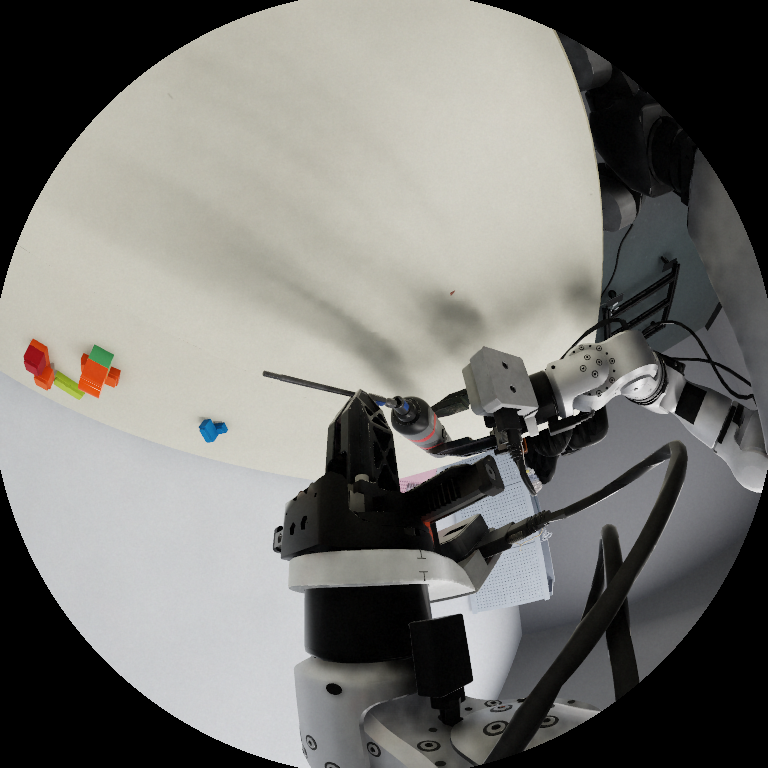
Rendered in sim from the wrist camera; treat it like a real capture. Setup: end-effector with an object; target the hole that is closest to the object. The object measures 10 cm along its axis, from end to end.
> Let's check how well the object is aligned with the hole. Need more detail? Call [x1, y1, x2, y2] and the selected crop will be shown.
[350, 350, 450, 450]
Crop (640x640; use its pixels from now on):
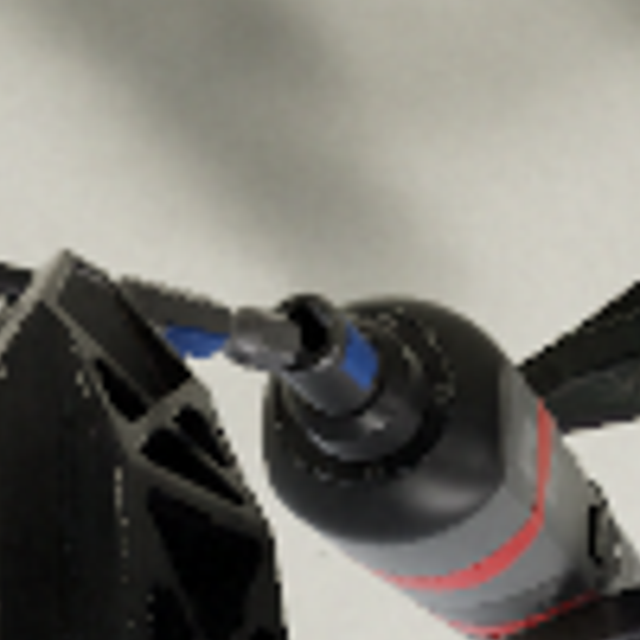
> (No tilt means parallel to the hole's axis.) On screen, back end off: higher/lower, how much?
Lower, 7°
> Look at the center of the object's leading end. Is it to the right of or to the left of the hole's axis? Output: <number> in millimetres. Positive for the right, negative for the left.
-1.1
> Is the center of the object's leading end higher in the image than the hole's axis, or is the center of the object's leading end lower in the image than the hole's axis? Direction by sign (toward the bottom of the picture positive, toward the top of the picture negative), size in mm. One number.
2.5
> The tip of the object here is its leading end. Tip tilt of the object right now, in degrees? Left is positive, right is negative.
-20°
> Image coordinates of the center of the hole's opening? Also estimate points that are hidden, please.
[300, 332]
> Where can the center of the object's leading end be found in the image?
[281, 344]
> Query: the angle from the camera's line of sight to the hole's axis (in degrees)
28°
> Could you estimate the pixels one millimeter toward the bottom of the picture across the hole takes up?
8.0
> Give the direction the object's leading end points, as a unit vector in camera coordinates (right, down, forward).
[0.66, 0.20, 0.72]
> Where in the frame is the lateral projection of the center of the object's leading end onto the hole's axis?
[290, 322]
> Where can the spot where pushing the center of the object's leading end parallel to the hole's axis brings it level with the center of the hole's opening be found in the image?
[291, 354]
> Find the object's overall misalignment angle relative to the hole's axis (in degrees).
22°
